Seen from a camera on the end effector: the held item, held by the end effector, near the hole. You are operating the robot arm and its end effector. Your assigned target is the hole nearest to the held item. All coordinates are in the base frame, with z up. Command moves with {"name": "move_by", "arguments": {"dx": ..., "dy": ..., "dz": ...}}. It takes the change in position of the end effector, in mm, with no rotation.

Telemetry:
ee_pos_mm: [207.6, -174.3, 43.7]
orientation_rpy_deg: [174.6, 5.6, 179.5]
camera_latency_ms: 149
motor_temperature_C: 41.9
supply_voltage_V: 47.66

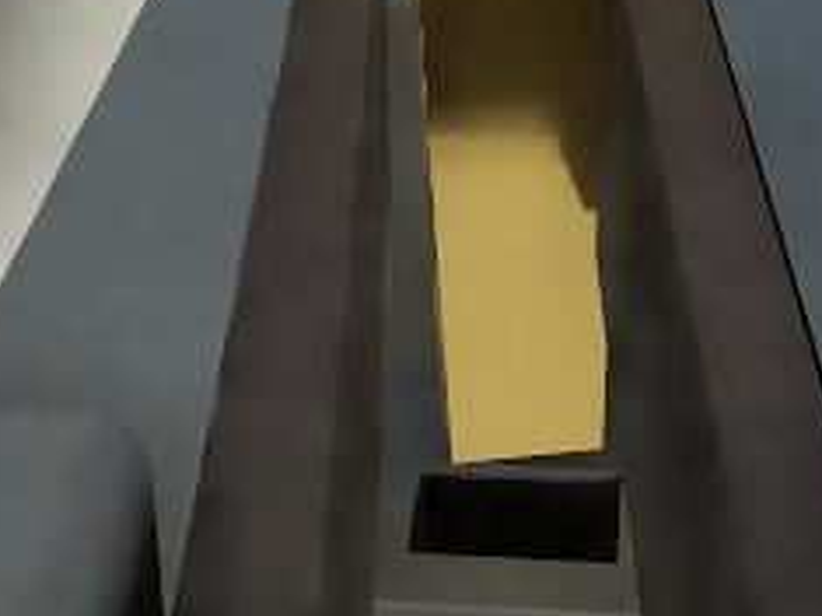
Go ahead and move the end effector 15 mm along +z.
{"name": "move_by", "arguments": {"dx": 0.0, "dy": 0.0, "dz": 15.0}}
